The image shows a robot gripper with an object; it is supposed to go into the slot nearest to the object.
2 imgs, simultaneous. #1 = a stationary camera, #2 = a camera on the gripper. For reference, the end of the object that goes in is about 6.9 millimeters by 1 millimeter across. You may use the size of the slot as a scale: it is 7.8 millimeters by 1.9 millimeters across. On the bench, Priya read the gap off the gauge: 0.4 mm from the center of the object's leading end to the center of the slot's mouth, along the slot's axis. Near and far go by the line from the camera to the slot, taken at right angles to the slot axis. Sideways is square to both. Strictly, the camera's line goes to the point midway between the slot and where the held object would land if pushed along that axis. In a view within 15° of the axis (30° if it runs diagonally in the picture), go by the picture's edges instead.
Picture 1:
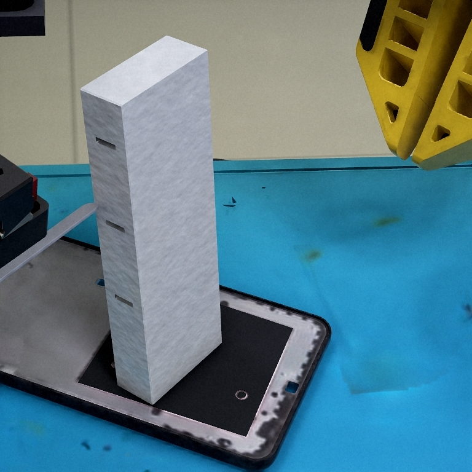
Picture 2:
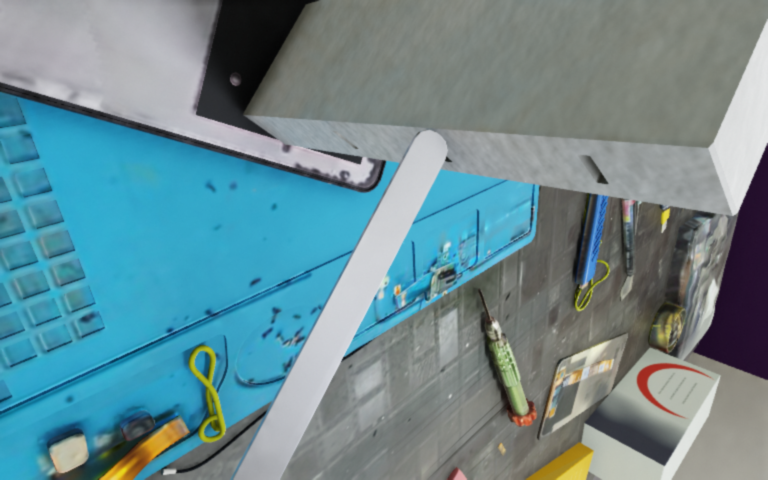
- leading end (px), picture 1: (95, 203)
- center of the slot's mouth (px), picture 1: (115, 226)
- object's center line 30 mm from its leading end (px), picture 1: (26, 254)
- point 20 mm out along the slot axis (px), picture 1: (70, 259)
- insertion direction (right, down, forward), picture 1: [0.61, -0.50, 0.61]
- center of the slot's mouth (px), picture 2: (438, 151)
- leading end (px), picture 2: (437, 133)
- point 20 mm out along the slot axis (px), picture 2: (389, 245)
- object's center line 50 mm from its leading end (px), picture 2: (294, 406)
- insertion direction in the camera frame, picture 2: [0.46, -0.88, 0.11]
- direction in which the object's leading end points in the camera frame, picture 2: [0.46, -0.88, 0.10]
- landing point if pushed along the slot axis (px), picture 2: (438, 131)
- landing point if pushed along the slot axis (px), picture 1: (96, 203)
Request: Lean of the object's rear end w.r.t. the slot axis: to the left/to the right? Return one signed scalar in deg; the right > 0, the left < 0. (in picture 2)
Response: 0
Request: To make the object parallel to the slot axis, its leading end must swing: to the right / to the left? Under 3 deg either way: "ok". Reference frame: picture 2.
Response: ok
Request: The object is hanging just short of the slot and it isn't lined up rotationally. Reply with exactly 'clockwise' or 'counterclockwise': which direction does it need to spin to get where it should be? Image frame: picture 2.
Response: clockwise
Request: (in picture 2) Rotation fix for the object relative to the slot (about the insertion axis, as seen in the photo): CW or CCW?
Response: CW
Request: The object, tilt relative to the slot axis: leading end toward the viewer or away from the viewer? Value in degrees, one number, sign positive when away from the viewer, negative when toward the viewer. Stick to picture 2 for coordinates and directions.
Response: -1
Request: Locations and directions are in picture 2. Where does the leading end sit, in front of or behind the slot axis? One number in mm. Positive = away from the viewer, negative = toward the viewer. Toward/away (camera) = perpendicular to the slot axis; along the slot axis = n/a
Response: -9
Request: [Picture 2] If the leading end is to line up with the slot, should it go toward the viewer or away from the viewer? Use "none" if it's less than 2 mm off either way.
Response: away
